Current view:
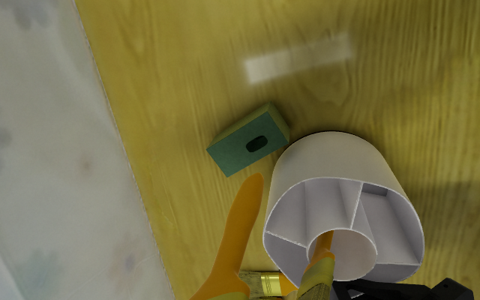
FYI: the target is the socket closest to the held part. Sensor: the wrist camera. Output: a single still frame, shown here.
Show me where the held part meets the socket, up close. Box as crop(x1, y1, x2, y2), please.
crop(200, 130, 330, 260)
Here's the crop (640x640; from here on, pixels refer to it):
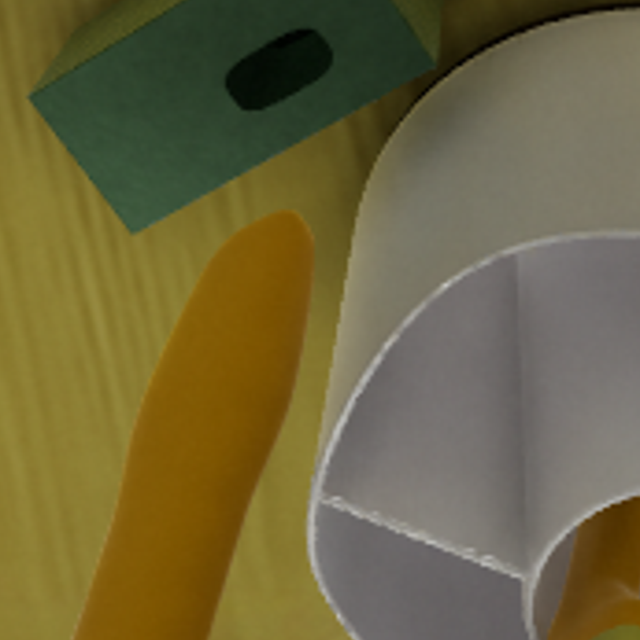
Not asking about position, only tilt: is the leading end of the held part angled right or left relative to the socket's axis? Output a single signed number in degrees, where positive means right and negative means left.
+1
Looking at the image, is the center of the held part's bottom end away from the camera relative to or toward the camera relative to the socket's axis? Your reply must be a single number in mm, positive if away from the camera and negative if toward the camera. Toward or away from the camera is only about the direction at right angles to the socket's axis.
+1.3
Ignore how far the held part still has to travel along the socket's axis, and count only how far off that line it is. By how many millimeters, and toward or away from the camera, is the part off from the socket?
1.3 mm away from the camera.
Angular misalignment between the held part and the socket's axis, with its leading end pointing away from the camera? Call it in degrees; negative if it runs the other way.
-2
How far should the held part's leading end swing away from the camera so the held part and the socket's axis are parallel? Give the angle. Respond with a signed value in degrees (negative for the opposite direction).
+2
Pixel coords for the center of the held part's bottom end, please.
[269, 229]
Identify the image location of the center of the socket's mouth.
[278, 70]
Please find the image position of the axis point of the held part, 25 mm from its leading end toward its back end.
[242, 315]
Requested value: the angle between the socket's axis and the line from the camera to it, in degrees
23°
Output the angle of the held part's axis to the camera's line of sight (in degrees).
31°
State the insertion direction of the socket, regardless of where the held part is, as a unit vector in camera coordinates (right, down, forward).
[0.18, -0.39, 0.90]
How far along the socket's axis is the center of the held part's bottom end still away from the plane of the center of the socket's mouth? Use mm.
58.9 mm
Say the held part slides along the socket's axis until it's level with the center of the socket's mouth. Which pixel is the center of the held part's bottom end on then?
[309, 86]
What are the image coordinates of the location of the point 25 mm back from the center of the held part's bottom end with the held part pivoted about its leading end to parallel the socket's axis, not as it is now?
[246, 311]
